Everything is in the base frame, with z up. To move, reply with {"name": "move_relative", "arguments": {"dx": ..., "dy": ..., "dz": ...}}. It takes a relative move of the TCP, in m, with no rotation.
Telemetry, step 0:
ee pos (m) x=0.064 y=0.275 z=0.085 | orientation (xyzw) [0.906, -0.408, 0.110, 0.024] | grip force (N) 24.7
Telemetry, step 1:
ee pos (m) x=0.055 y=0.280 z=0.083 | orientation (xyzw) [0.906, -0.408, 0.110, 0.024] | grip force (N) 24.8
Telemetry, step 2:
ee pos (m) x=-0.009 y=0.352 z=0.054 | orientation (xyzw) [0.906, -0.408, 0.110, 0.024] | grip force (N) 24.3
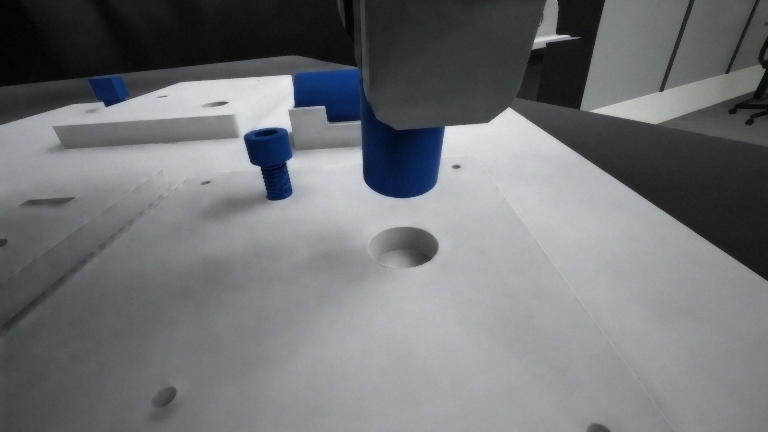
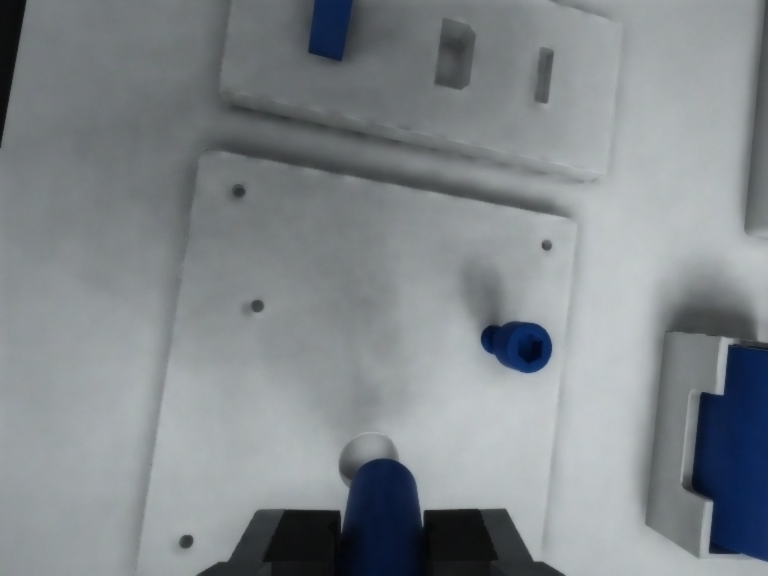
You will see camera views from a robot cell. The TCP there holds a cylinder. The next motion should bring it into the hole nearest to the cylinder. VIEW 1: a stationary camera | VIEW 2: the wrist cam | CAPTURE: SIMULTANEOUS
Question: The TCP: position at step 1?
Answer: x=0.055 y=0.280 z=0.083
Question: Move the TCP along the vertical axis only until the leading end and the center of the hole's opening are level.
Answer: {"name": "move_relative", "arguments": {"dx": 0.000, "dy": 0.000, "dz": -0.018}}
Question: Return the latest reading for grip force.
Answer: 24.3 N
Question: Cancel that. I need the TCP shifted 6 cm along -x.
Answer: {"name": "move_relative", "arguments": {"dx": -0.060, "dy": 0.000, "dz": 0.000}}
